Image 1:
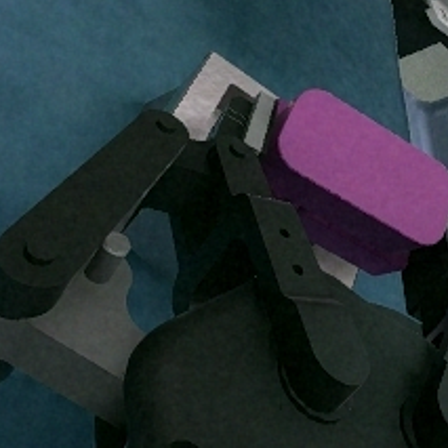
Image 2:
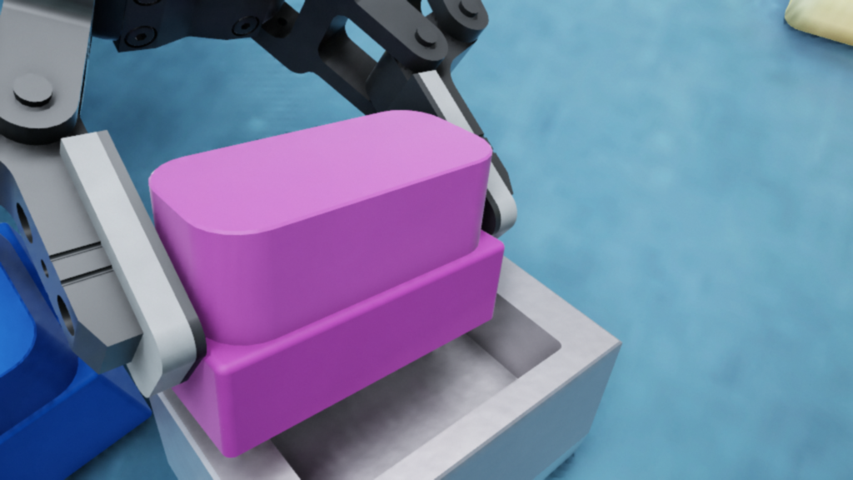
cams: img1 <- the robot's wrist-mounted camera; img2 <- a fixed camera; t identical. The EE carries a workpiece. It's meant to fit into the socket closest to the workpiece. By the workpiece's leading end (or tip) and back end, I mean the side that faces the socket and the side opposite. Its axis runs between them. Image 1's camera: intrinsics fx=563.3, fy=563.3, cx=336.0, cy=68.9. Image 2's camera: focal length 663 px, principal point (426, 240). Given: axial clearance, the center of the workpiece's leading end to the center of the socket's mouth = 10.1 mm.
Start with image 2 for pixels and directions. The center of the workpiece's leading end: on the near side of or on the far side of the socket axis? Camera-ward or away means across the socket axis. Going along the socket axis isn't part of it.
near side
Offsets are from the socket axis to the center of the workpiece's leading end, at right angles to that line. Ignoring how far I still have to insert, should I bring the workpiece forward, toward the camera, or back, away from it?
I should bring it back.
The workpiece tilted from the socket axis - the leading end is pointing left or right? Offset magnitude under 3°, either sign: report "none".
none
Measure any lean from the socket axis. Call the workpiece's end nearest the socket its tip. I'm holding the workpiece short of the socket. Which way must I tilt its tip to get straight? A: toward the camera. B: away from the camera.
B
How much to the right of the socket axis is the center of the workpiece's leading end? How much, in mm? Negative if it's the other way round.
-16
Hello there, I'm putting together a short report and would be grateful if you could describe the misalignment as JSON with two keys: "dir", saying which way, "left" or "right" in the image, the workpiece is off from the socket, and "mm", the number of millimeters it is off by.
{"dir": "left", "mm": 16}
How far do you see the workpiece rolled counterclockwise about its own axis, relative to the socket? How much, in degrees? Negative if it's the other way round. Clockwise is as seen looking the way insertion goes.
1
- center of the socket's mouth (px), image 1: (283, 163)
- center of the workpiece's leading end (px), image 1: (317, 195)
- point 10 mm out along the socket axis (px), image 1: (297, 155)
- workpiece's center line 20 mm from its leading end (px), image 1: (343, 181)
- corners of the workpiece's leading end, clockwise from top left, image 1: (259, 114), (400, 199), (376, 278), (219, 190)
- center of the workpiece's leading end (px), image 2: (333, 336)
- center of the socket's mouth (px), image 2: (409, 367)
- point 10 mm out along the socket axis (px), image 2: (412, 335)
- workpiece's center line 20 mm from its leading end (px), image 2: (335, 251)
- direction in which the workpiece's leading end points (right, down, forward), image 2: [-0.09, 0.85, 0.51]
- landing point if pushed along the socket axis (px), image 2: (334, 369)
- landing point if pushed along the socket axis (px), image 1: (302, 202)
